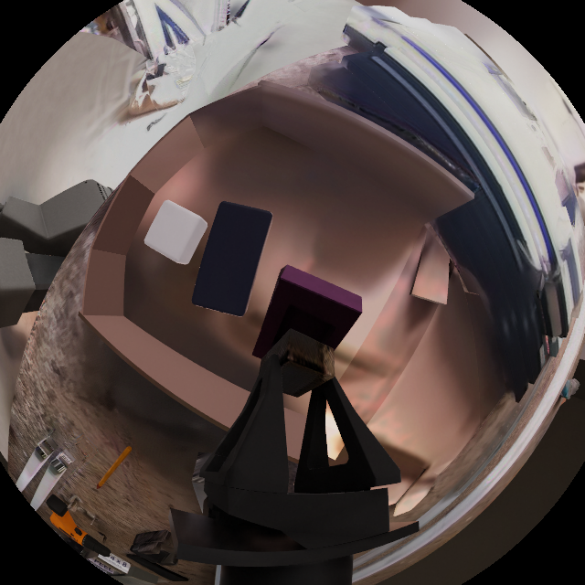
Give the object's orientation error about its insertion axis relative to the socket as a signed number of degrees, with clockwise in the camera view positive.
11°

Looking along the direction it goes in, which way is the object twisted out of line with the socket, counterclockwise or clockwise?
It's twisted 11° clockwise out of line.

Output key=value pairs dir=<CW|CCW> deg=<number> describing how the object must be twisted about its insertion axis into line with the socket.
dir=CCW deg=11

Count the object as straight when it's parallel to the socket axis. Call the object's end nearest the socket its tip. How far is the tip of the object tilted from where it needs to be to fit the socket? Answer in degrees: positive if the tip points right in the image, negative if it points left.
-8°

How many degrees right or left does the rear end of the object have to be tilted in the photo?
8° left.

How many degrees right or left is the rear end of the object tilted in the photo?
8° right.

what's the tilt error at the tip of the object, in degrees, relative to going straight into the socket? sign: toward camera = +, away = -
+8°

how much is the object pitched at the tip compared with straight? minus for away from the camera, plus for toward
+8°

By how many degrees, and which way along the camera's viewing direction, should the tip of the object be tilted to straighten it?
8° away from the camera
